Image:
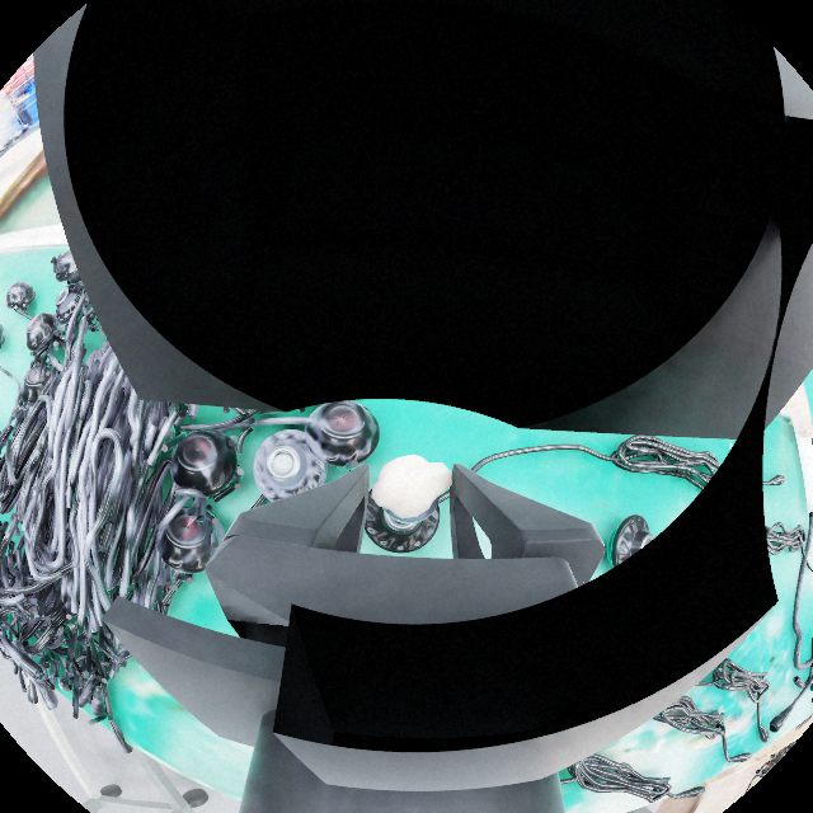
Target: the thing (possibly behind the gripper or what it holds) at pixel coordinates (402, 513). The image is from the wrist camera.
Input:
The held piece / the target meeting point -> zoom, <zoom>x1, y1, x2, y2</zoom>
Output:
<zoom>360, 450, 490, 580</zoom>
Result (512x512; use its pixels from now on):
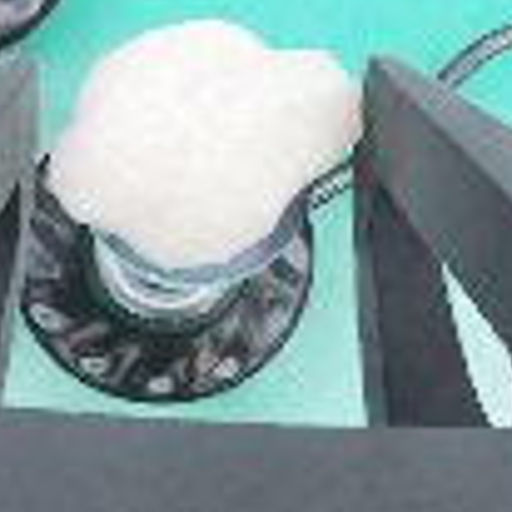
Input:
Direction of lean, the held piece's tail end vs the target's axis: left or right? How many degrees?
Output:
Left, 3°
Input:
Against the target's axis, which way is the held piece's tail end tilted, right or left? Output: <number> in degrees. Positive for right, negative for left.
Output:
-3
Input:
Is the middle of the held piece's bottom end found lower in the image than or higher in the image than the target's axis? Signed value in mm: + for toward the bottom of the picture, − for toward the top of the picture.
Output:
-6.5
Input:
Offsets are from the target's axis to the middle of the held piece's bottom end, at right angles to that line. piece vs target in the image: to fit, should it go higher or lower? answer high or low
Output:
low
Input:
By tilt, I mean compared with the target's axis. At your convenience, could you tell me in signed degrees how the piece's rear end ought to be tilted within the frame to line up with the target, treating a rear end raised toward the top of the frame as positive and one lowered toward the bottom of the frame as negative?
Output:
-4°
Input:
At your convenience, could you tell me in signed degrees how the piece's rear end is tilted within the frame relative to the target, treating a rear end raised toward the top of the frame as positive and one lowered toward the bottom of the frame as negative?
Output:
+4°
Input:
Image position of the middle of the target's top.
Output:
(167, 248)
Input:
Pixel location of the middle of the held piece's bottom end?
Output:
(194, 172)
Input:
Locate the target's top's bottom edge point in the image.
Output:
(167, 323)
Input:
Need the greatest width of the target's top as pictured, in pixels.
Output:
151 px
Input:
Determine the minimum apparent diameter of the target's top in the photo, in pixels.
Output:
147 px
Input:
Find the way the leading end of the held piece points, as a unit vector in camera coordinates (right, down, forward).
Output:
[-0.02, 0.41, 0.91]
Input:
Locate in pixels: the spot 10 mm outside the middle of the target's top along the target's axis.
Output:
(172, 243)
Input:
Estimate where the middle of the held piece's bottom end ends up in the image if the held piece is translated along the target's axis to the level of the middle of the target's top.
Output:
(177, 196)
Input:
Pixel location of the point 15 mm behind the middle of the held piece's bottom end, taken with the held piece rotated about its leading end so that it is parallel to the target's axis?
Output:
(206, 154)
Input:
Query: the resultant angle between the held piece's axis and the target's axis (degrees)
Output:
5°
